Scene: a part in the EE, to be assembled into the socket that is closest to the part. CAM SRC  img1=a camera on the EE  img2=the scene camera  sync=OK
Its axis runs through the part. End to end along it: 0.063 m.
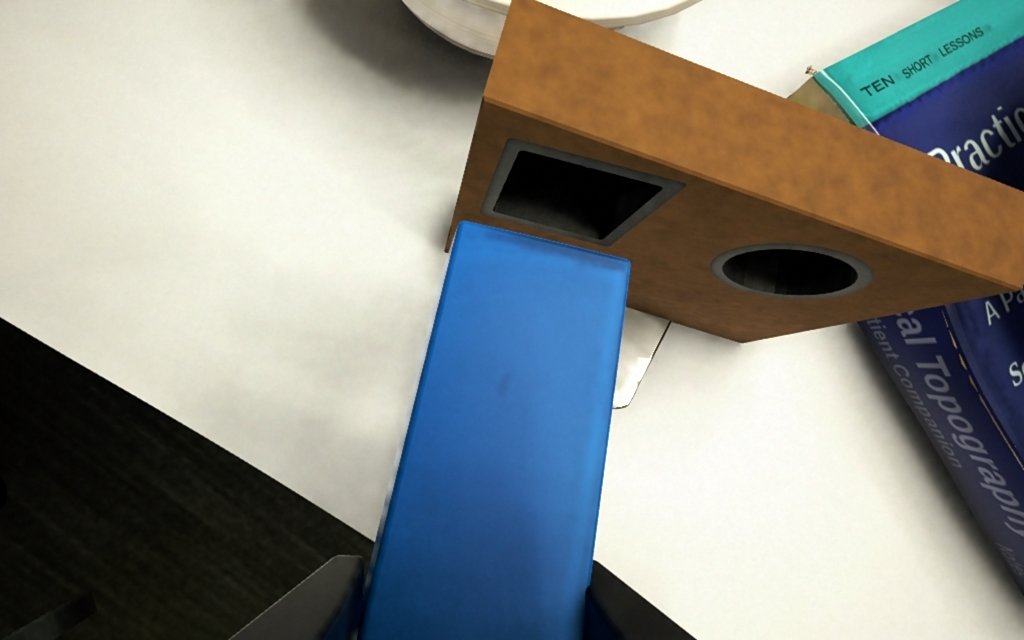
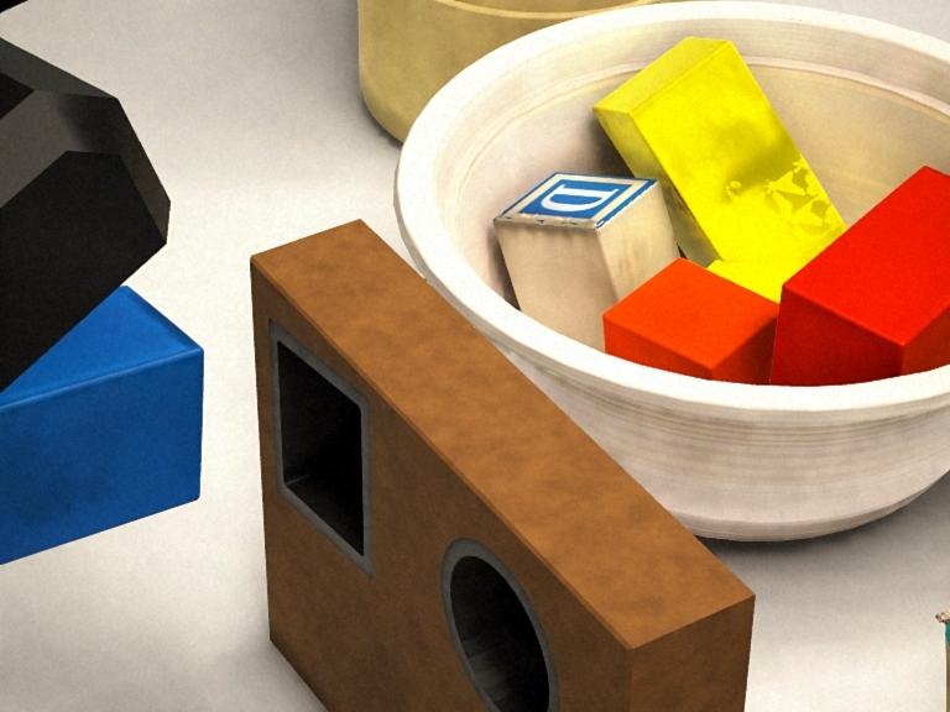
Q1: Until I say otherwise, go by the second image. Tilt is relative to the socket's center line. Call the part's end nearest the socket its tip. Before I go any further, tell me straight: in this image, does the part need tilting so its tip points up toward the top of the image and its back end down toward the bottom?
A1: Yes

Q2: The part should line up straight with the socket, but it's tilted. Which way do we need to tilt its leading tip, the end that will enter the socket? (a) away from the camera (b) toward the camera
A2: b

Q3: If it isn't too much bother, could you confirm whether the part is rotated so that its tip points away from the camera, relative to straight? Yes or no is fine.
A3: Yes

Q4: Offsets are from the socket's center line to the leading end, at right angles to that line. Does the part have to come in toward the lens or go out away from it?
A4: out

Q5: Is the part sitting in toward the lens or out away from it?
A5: in

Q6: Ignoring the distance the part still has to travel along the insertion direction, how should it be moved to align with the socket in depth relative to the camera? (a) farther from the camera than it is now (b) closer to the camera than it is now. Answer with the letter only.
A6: a

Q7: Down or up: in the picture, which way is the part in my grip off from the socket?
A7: up
